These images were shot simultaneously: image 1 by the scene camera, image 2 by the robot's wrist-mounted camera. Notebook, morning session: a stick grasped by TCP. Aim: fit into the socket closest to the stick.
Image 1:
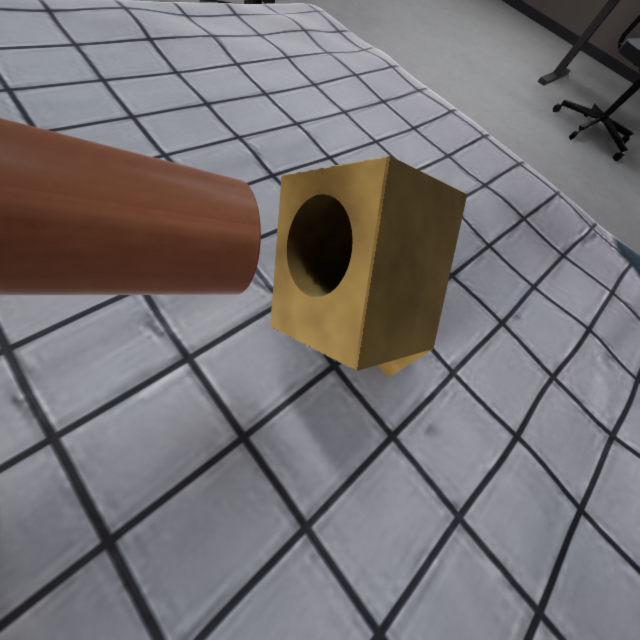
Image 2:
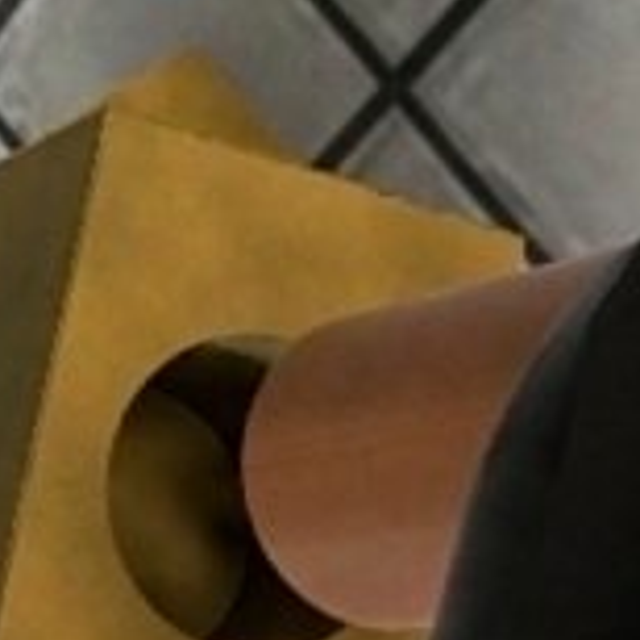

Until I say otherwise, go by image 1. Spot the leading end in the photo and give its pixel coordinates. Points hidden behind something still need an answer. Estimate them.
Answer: [236, 239]
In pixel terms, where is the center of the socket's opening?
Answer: [315, 247]
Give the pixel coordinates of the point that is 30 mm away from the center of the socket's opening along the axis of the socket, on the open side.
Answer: [209, 235]
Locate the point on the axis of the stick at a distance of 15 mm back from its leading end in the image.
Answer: [165, 231]
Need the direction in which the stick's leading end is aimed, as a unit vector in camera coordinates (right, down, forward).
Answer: [0.78, -0.06, 0.62]
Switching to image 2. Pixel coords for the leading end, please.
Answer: [383, 470]
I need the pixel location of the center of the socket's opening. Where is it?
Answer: [257, 494]
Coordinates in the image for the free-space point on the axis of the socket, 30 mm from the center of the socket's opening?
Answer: [400, 461]
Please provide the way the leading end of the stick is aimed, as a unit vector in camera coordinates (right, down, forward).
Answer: [-0.41, 0.11, 0.90]
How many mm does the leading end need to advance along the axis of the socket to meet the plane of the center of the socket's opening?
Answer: 23 mm
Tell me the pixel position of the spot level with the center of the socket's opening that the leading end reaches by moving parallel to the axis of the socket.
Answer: [273, 494]
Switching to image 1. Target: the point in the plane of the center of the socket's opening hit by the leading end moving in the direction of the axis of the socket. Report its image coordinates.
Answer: [312, 248]
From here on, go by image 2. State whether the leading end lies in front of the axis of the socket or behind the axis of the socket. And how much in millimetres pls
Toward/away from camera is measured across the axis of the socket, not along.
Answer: 1 mm behind
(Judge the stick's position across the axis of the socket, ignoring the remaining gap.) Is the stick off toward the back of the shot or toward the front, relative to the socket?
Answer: Toward the back
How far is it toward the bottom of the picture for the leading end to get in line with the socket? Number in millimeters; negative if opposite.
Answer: 0
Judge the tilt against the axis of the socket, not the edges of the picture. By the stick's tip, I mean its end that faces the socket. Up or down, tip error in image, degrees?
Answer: Up 2°
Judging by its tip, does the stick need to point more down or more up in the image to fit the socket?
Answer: down
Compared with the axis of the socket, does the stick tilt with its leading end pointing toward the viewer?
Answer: yes
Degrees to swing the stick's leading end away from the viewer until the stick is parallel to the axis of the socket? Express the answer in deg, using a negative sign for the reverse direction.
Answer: 2
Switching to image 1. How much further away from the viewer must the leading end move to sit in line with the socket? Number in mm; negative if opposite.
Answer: -2
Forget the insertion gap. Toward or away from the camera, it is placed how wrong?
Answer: Too far away from the camera
